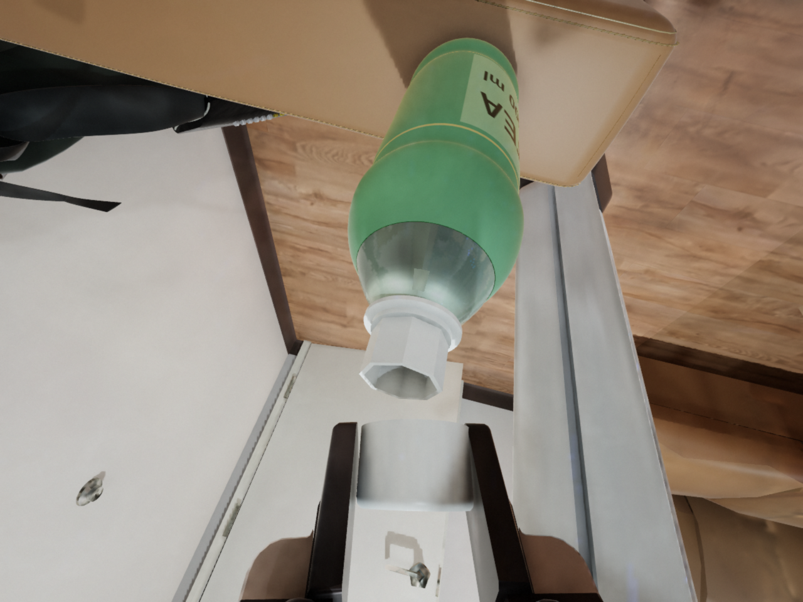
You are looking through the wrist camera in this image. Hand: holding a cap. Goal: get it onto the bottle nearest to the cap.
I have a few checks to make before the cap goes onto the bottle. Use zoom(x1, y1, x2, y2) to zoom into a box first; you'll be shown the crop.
zoom(320, 310, 560, 550)
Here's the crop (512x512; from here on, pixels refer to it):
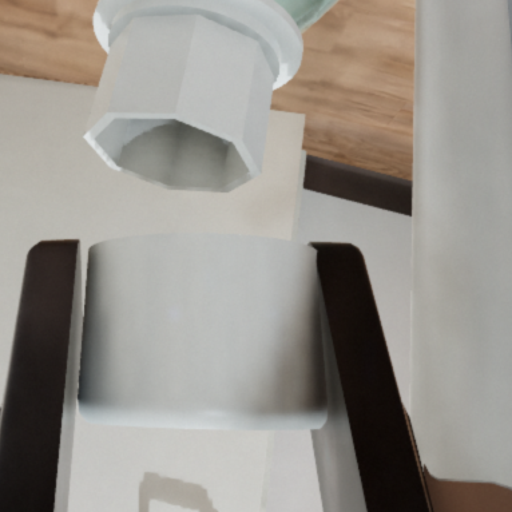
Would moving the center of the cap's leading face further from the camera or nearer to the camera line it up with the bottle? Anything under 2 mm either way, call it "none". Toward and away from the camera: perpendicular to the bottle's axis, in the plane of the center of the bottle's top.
nearer
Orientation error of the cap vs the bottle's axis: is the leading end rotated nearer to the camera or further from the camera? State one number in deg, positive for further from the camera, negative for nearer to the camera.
-8
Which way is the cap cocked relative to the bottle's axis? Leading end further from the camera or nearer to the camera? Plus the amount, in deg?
nearer, 8°
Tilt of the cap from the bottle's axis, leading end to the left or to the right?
left
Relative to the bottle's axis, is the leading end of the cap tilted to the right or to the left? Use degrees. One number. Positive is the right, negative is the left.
-11
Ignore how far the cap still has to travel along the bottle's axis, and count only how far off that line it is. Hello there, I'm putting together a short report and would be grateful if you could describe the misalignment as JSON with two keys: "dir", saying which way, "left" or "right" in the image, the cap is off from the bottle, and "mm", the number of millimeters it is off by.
{"dir": "right", "mm": 7}
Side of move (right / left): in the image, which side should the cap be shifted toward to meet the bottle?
Left
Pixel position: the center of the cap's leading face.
x=203, y=254
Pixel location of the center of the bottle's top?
x=171, y=156
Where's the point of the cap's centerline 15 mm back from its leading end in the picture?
x=203, y=385
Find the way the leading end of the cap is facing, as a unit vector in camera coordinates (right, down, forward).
[0.02, -0.87, 0.49]
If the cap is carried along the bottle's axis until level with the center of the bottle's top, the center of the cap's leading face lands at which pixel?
x=217, y=178
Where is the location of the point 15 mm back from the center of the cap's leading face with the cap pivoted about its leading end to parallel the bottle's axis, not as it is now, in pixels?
x=179, y=380
